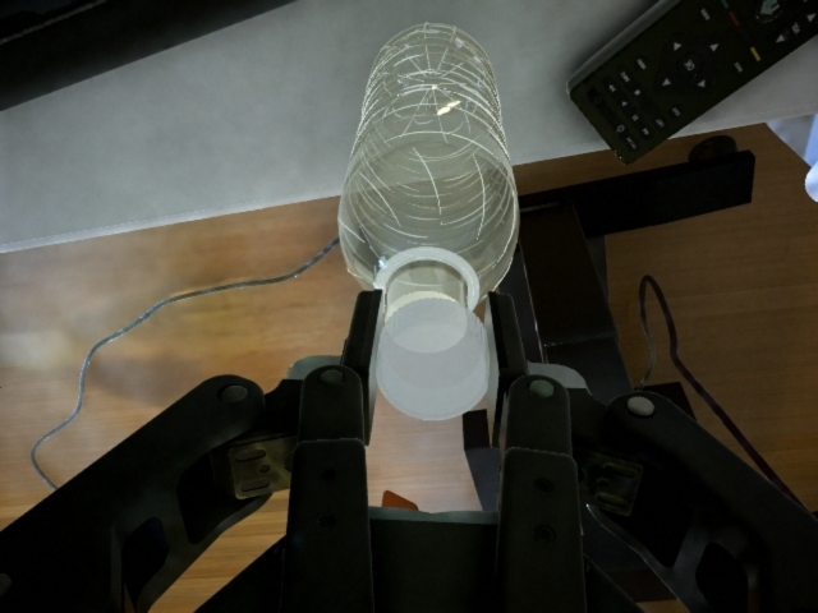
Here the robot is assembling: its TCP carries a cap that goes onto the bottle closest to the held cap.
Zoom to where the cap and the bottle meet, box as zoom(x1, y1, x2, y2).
zoom(350, 250, 540, 440)
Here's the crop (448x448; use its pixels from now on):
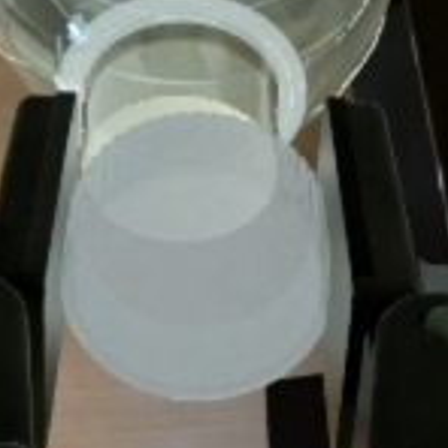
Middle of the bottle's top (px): [179, 172]
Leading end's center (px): [197, 229]
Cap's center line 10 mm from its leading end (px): [197, 274]
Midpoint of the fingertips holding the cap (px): [199, 167]
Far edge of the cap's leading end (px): [195, 339]
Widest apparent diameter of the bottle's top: 198 px
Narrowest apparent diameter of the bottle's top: 147 px
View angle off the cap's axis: 28°
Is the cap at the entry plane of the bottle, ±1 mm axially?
No
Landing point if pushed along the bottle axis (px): [198, 145]
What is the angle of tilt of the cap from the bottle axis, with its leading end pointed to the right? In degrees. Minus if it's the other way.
0
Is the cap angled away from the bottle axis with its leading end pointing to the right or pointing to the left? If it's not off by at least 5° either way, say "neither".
neither
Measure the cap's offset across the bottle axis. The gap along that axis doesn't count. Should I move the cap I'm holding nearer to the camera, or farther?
I should move it farther.
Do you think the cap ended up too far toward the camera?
Yes
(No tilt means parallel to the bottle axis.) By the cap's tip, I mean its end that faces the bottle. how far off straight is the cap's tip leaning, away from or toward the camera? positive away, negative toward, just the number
+15°
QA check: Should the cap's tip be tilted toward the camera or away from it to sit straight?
The tip should be tilted 15° toward the camera.
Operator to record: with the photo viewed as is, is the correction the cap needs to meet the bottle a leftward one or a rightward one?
Leftward
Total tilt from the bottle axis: 15°
